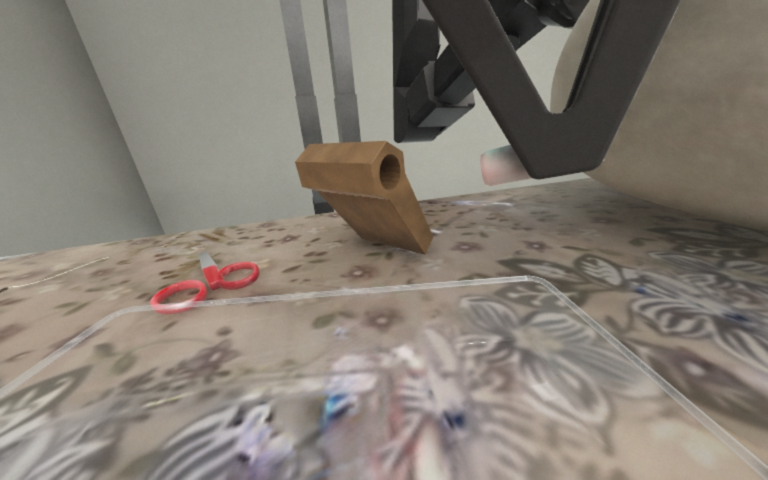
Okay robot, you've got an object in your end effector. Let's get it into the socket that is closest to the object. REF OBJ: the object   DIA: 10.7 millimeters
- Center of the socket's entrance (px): (390, 172)
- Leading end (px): (483, 170)
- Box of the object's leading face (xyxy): [479, 152, 487, 187]
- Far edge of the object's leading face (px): (486, 171)
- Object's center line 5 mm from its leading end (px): (501, 166)
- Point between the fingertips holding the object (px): (561, 171)
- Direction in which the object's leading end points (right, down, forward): [-0.85, 0.10, 0.52]
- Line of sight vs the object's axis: 82°
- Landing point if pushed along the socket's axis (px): (405, 167)
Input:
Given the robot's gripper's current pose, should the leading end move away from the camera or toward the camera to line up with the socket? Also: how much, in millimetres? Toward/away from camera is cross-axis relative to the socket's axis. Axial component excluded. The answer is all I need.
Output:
Toward, 9.4 mm
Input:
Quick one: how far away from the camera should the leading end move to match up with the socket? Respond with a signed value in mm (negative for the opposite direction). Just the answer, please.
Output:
-9.4
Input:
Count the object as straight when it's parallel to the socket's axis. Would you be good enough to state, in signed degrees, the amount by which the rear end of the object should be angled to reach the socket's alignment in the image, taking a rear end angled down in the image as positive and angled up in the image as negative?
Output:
+15°
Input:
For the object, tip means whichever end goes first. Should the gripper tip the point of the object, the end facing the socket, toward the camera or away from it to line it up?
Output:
Away from it
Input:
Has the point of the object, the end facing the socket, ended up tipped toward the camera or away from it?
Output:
Toward the camera
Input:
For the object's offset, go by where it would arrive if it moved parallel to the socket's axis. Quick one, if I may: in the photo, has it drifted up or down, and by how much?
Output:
Up, 1.9 mm
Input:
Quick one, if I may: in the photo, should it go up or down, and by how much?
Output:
Down, 1.9 mm
